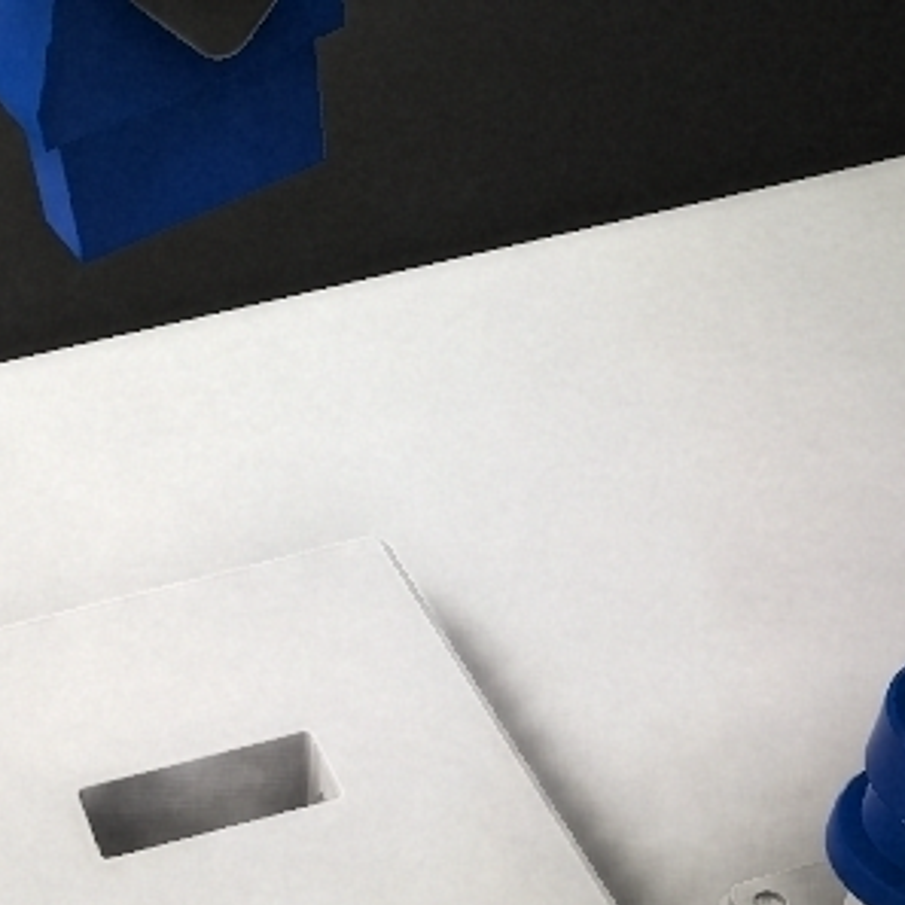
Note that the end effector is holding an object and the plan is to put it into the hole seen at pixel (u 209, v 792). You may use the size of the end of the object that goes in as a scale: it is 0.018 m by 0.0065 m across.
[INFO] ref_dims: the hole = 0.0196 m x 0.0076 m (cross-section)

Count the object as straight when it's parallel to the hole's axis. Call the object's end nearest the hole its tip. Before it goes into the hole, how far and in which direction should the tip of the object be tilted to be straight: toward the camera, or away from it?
4° toward the camera
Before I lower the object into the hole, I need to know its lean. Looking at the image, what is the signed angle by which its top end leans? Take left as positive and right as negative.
6°
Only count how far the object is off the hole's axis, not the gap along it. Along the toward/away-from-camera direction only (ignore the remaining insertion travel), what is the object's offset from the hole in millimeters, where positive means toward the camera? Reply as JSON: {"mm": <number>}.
{"mm": -16.9}
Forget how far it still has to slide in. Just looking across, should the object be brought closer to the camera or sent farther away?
closer
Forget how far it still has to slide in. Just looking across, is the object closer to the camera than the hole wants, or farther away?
farther away
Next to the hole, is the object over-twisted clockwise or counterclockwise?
counterclockwise
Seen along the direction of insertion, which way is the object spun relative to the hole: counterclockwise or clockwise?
It's spun counterclockwise.
